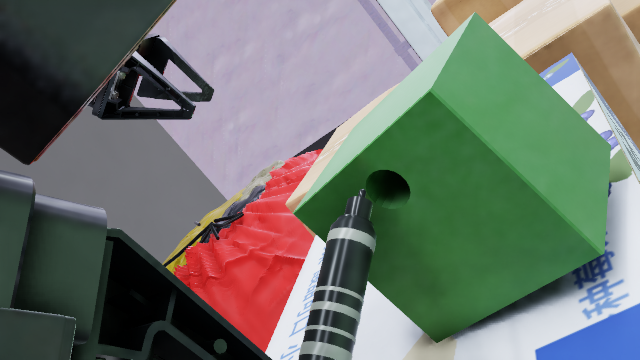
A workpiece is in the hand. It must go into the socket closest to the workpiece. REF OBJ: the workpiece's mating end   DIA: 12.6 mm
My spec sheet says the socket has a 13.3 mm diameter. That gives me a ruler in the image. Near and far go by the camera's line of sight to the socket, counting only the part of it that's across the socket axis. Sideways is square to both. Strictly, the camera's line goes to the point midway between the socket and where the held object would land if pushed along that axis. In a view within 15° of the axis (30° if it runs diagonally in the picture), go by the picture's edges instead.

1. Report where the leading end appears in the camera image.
[363, 189]
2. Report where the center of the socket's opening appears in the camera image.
[387, 189]
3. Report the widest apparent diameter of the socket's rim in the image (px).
47 px
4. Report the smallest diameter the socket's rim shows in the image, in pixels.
37 px
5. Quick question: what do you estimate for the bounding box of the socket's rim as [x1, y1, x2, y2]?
[365, 169, 410, 208]
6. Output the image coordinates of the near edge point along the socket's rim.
[397, 173]
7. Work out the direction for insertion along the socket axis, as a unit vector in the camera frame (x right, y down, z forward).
[0.37, -0.53, 0.77]
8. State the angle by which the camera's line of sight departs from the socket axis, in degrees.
38 degrees
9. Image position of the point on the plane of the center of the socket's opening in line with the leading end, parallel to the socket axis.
[373, 171]
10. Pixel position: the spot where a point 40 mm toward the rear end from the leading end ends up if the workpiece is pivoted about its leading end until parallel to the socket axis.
[306, 284]
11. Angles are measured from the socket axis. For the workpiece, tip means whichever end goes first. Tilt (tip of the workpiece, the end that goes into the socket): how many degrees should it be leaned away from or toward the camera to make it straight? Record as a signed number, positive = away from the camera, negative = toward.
22°
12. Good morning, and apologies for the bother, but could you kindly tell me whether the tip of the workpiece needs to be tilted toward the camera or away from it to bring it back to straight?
Away
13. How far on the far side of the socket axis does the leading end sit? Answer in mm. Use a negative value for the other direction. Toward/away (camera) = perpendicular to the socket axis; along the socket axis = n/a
-3.0
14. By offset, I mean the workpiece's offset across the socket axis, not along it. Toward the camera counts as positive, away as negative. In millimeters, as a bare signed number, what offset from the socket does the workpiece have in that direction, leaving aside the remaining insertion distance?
3.0
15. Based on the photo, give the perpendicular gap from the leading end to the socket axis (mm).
6.7 mm
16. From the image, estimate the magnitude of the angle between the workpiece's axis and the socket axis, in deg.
27 degrees
